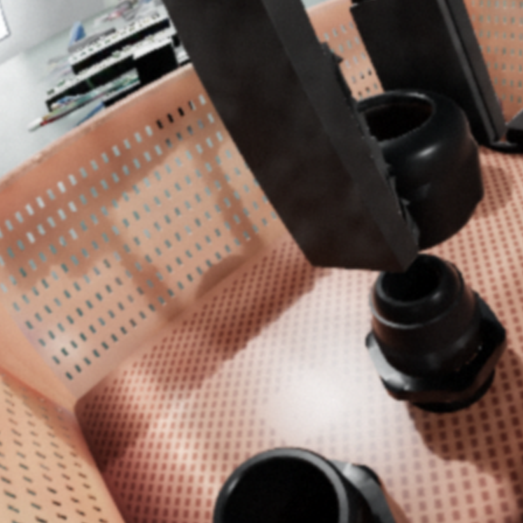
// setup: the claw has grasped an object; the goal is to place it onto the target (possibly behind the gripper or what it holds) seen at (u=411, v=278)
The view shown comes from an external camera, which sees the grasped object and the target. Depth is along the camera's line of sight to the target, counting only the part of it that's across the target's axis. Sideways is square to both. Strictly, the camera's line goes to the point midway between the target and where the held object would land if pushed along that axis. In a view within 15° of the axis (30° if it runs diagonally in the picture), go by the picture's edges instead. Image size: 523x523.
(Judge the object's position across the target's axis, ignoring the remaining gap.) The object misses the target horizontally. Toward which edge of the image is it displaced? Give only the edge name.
right
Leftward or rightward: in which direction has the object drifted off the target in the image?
Rightward
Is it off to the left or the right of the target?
right
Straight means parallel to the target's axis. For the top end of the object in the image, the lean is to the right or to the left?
right
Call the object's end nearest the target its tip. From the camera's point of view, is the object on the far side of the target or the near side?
The far side
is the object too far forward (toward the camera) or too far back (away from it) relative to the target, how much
too far back, 6.5 mm
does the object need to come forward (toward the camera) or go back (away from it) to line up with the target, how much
forward, 6.5 mm
